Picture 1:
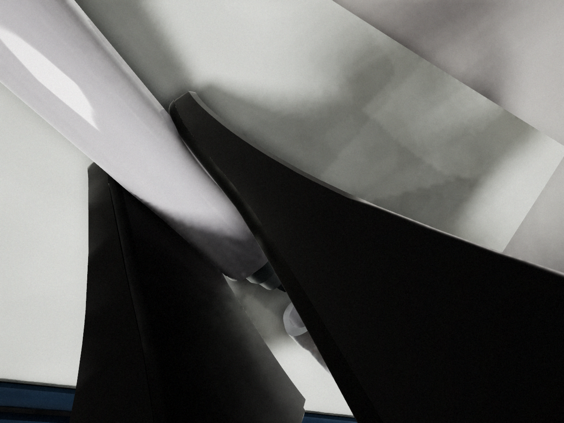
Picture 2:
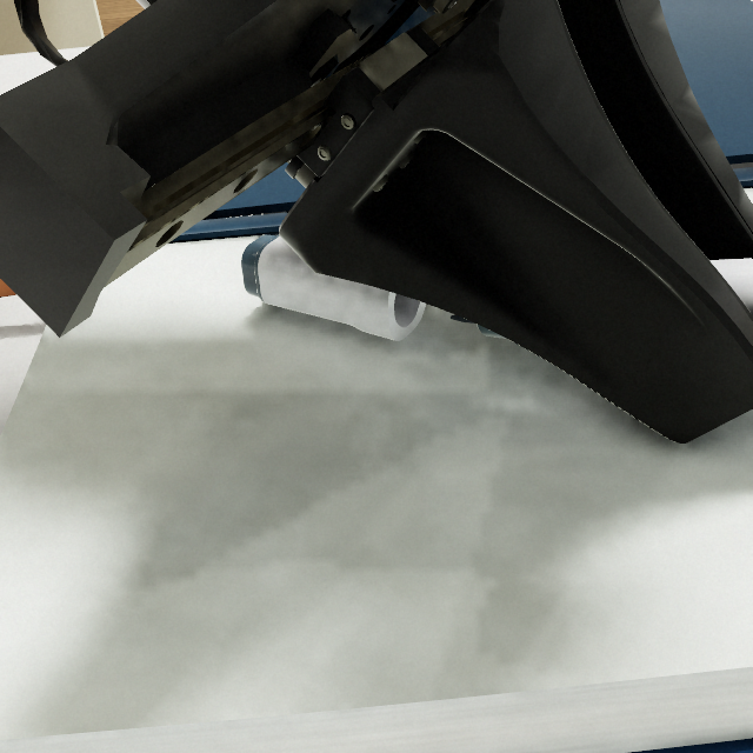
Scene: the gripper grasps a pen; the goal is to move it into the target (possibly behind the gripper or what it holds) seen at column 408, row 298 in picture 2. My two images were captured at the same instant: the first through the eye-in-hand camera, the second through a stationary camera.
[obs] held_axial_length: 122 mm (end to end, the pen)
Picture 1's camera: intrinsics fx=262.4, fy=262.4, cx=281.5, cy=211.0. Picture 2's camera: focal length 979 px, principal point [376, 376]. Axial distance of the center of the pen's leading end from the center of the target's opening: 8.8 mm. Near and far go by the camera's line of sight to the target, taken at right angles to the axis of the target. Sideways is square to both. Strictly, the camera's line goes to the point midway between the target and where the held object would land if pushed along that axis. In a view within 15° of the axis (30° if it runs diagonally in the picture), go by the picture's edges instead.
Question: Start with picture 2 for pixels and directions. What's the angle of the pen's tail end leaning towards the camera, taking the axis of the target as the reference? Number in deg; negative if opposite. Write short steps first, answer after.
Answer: Leading end at [450, 317]
10 mm back along its center line: [496, 316]
If it were straight, that would be at [498, 328]
The difference has a component of 2.7 px towards the camera
At about 1.88 px/mm, that's 2.7 / 1.88 = 1.4 mm
Its tail end leans asin(1.4 / 10) = 8° that way, so its leading end points away from the camera
Final answer: +8
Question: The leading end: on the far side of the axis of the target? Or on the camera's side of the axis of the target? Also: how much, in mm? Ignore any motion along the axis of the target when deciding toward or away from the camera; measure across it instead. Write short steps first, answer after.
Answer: Picture 2: leading end at [450, 317], target at [408, 298]
Picture 1: leading end at [285, 291], target at [303, 311]
Let g be the gap along the axis, d the offset away from picture 2's camera, and s the offset downward in picture 2
s ≈ 1.7 mm
In picture 2 it looks 8.8 mm out along the axis: 0.9 g + 0.44 d = 8.8
In picture 1 it looks -0.3 mm across the axis (right is positive): -0.7 d + 0.72 s = -0.3
Solving: g = 8.7 mm, d = 2.2 mm
Final answer: Far side, 2.2 mm
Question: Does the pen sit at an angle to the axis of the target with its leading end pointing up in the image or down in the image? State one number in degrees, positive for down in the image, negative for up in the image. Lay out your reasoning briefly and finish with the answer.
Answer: Leading end at [450, 317]
10 mm back along its center line: [496, 316]
If it were straight, that would be at [498, 328]
The difference has a component of 11.3 px up in the image
At about 5.35 px/mm, that's 11.3 / 5.35 = 2.1 mm
Its tail end leans asin(2.1 / 10) = 12° that way, so its leading end points down in the image
Final answer: +12
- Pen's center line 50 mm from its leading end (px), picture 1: [176, 180]
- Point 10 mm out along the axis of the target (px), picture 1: [287, 292]
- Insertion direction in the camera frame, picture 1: [0.55, 0.76, 0.35]
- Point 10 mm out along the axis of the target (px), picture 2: [454, 309]
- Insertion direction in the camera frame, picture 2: [-0.86, -0.23, 0.45]
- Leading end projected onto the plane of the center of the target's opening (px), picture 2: [411, 308]
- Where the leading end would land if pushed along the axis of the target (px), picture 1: [299, 308]
